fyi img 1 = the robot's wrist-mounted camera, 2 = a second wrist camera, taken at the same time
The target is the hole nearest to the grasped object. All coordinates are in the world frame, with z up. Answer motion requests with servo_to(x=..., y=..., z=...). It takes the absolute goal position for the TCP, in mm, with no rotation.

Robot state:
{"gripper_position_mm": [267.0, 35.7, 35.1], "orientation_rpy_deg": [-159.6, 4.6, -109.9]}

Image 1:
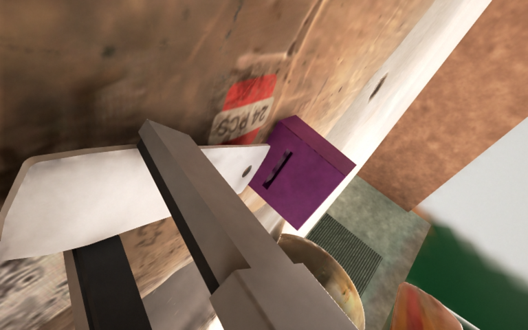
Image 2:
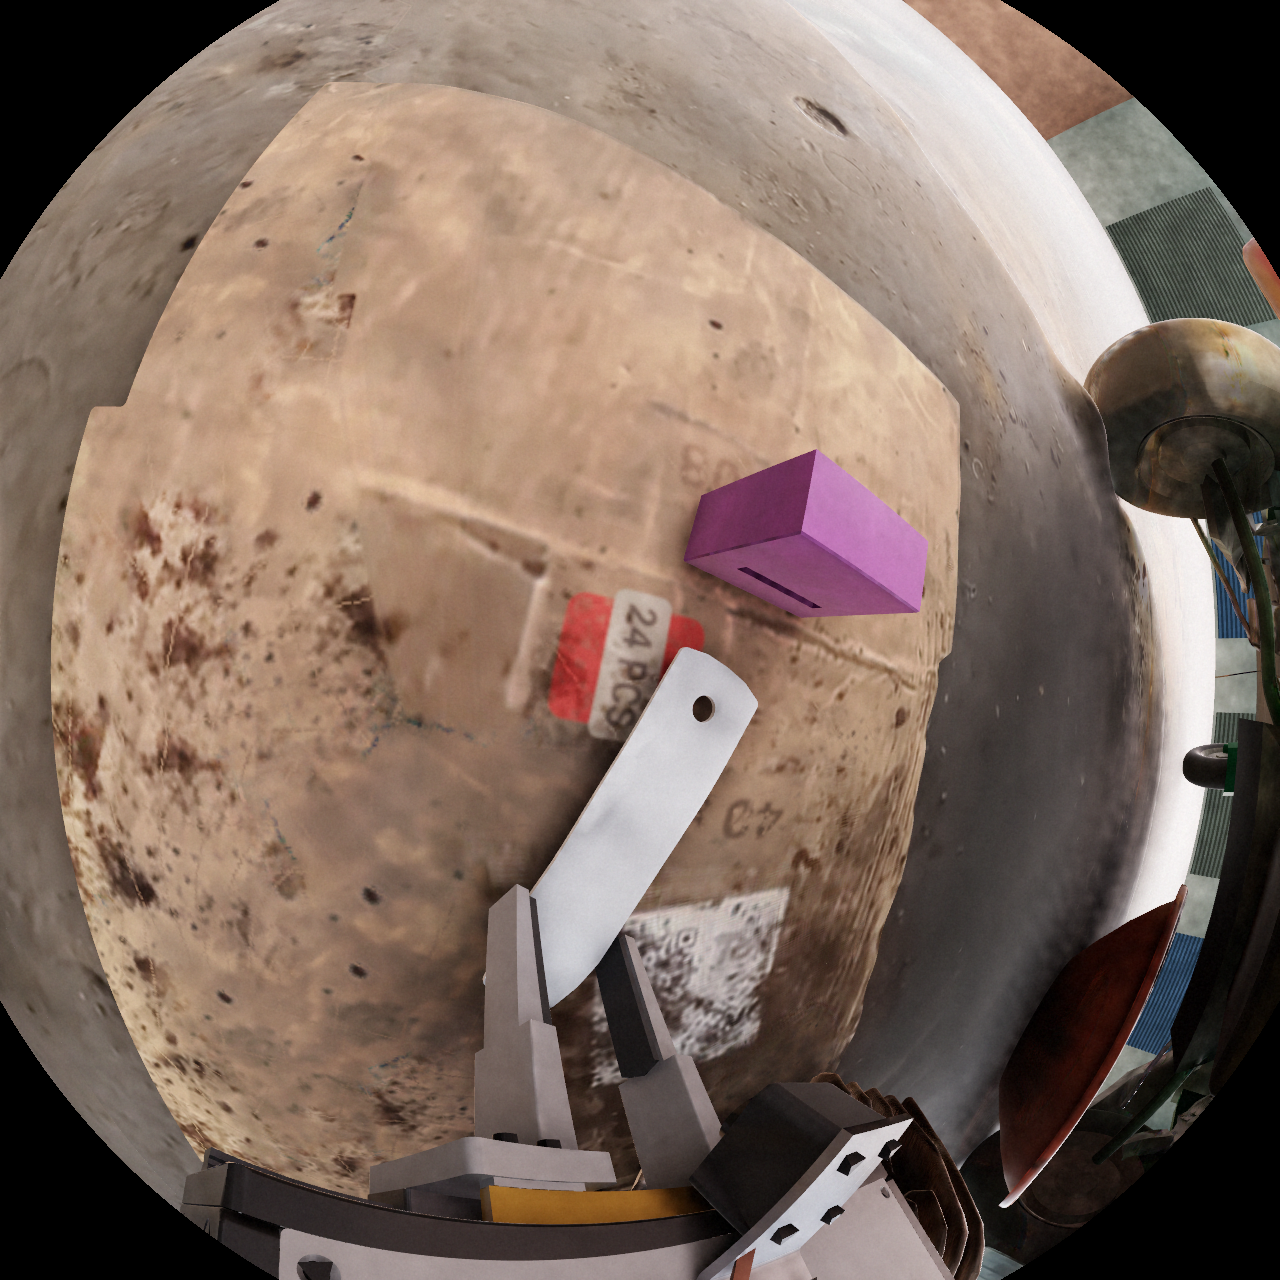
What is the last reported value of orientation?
[-159.6, 4.6, -109.9]
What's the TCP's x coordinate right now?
267.0
